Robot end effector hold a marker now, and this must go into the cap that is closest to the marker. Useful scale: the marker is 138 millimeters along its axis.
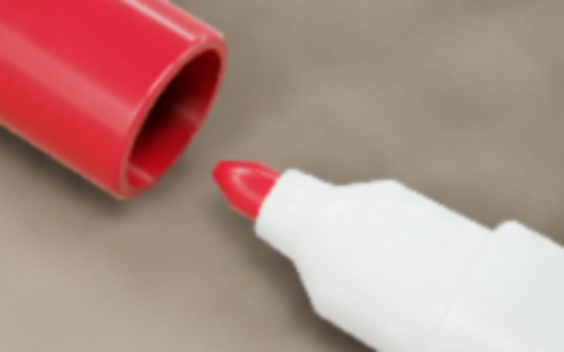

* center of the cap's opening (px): [174, 118]
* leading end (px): [217, 169]
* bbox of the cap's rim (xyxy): [126, 48, 220, 187]
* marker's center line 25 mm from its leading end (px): [469, 311]
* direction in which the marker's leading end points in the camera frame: [-0.85, -0.47, 0.22]
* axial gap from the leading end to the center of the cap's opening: 5.2 mm
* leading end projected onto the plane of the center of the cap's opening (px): [168, 138]
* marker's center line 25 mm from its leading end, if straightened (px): [464, 322]
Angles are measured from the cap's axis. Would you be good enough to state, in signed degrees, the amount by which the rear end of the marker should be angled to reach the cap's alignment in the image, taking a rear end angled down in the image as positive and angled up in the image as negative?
+2°
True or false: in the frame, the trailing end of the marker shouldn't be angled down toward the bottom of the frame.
False
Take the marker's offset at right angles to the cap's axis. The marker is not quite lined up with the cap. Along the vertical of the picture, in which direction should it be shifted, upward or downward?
Upward
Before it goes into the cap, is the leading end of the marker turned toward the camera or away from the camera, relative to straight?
away
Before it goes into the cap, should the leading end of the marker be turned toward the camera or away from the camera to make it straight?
toward
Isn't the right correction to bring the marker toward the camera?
Yes
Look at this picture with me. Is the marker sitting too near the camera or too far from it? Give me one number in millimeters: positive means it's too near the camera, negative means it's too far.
-1.3 mm
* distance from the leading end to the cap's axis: 2.2 mm
